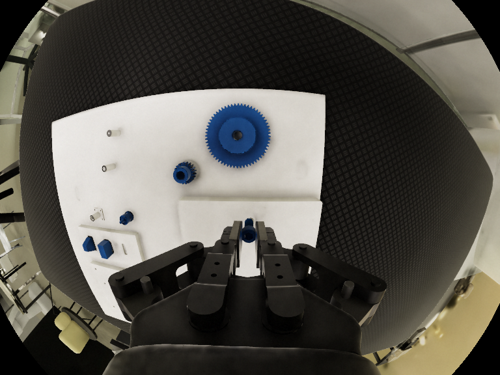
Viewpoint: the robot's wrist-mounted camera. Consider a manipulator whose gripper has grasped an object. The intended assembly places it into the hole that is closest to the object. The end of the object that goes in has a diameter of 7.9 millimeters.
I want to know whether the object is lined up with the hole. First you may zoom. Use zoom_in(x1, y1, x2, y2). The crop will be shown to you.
zoom_in(210, 170, 310, 270)
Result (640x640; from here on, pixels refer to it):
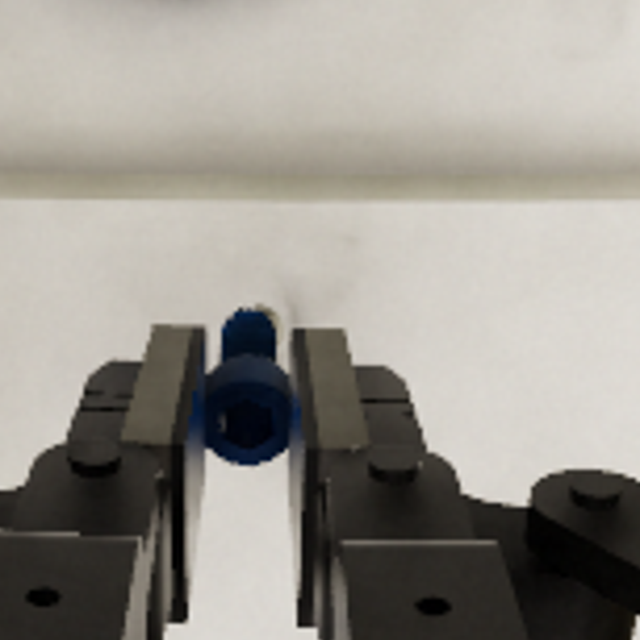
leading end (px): [248, 332]
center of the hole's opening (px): [255, 331]
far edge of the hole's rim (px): [256, 356]
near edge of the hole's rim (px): [254, 305]
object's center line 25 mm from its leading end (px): [247, 414]
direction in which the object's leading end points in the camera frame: [0.00, -0.25, 0.97]
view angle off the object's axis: 25 deg
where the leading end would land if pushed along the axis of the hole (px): [246, 292]

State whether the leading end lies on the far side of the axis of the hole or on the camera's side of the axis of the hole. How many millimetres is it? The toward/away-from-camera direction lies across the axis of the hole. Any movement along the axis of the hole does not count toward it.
camera's side, 7 mm

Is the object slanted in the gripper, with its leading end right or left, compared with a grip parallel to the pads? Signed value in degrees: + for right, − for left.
-1
